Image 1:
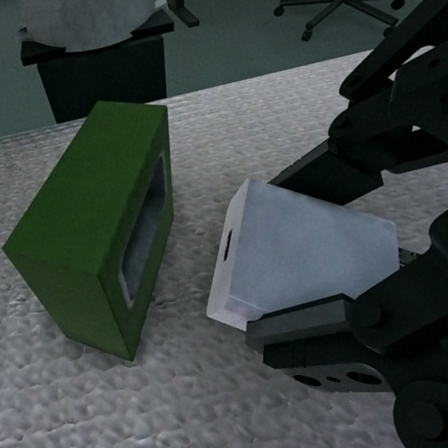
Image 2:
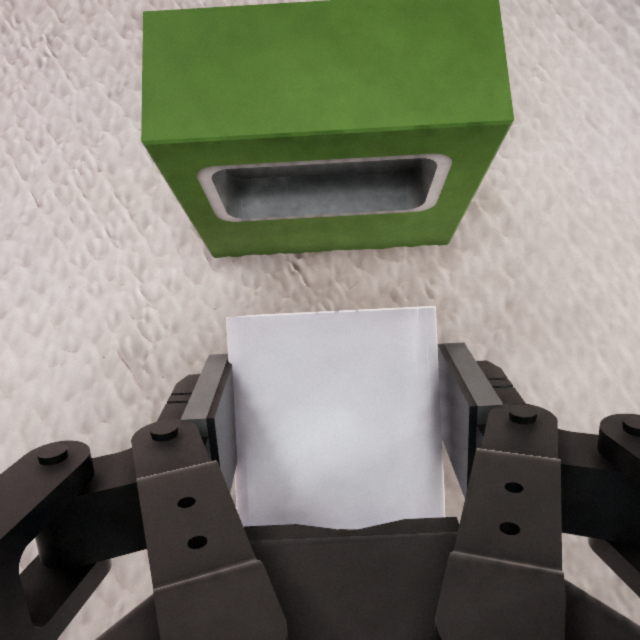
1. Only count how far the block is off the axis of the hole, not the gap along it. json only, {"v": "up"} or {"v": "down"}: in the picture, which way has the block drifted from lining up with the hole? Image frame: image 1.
{"v": "down"}
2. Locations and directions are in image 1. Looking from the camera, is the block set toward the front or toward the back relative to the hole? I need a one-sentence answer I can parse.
It is set toward the back.
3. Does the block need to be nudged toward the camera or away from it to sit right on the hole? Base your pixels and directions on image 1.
Toward it
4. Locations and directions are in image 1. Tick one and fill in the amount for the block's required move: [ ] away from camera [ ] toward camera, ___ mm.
Toward camera, 4 mm
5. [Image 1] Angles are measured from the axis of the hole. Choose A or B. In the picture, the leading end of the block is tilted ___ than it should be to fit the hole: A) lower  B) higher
B
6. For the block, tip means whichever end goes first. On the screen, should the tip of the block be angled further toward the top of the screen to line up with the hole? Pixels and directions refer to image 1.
No
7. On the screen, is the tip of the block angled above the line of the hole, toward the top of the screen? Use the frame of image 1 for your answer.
Yes
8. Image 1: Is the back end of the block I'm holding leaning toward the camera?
No.
